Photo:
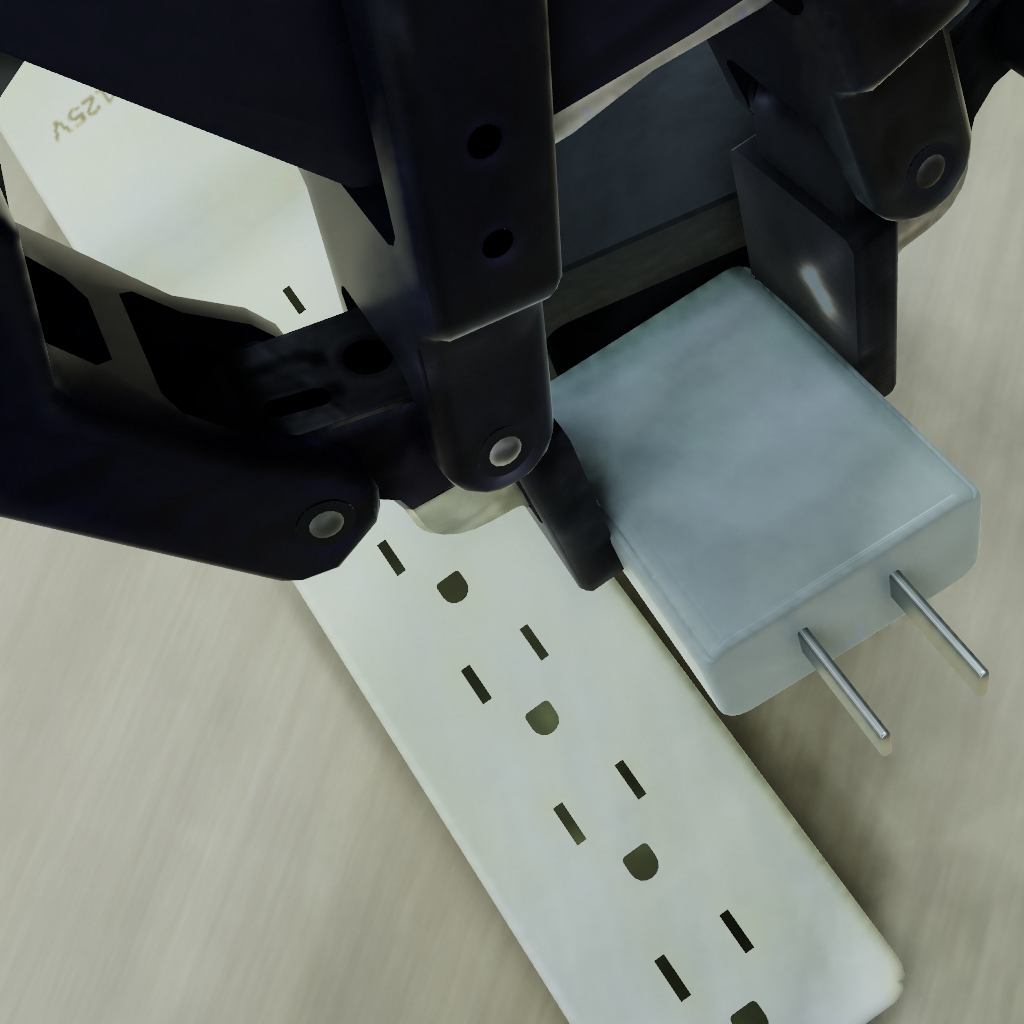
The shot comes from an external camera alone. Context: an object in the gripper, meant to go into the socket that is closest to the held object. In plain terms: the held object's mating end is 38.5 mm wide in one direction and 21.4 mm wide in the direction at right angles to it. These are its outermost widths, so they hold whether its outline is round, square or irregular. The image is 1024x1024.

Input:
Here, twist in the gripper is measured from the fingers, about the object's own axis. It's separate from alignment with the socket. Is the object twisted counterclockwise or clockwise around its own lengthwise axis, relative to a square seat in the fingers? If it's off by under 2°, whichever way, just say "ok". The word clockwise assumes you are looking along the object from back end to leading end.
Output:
ok

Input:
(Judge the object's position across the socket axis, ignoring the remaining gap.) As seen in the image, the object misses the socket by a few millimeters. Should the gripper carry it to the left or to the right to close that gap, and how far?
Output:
To the right, 7.2 mm

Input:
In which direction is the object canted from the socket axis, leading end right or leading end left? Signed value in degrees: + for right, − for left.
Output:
-12

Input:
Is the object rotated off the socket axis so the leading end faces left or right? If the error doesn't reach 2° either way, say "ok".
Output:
Left

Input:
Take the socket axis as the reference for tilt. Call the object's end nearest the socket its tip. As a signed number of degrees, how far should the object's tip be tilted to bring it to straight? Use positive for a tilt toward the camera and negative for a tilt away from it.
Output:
+17°

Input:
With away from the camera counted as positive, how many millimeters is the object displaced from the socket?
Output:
-4.7 mm

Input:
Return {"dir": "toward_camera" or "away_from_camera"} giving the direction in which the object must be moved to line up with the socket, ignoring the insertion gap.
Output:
{"dir": "away_from_camera"}

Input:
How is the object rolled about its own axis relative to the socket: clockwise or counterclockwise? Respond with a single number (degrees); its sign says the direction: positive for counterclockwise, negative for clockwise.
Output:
+1

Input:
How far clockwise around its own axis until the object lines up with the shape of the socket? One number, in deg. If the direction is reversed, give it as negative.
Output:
+1
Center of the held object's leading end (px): (646, 371)
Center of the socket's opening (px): (673, 313)
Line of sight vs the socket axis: 66°
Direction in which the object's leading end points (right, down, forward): [-0.42, -0.69, 0.59]
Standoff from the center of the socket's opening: 8.7 mm
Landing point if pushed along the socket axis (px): (624, 322)
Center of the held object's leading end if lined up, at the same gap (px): (696, 361)
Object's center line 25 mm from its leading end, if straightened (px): (713, 524)
